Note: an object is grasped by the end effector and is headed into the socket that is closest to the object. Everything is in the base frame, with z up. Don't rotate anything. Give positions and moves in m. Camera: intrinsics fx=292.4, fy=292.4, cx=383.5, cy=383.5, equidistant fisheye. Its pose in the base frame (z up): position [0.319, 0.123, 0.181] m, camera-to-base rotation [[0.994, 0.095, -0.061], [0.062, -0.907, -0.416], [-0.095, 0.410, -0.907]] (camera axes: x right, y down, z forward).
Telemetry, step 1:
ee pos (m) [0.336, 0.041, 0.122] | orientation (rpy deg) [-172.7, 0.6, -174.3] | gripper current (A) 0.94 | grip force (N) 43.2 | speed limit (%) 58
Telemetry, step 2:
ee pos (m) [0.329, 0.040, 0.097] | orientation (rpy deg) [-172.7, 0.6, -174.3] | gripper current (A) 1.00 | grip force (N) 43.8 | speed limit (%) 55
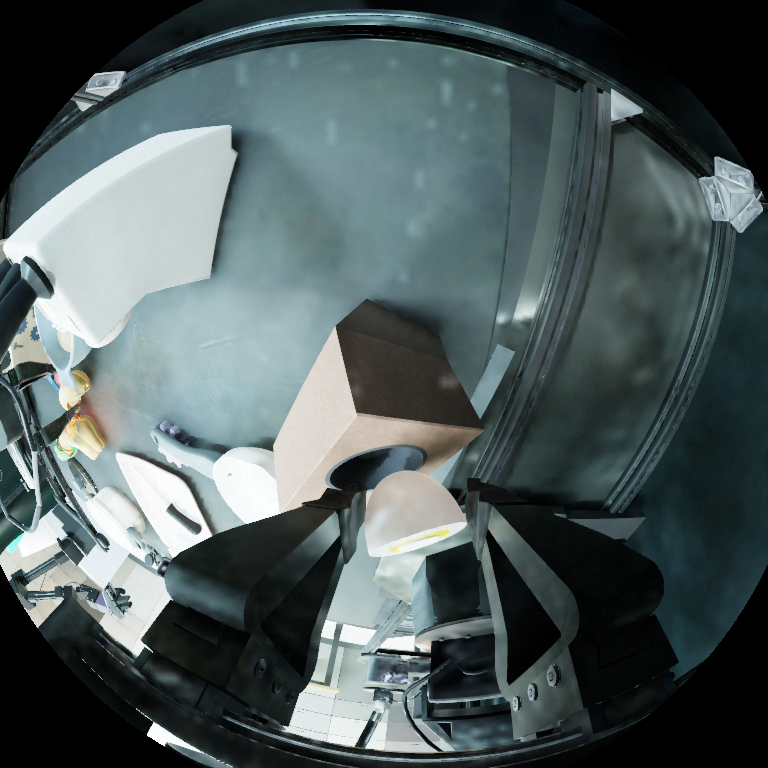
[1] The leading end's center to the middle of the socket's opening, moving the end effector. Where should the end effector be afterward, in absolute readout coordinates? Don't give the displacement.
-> [0.321, 0.040, 0.096]
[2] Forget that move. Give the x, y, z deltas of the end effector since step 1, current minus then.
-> [-0.007, -0.001, -0.025]
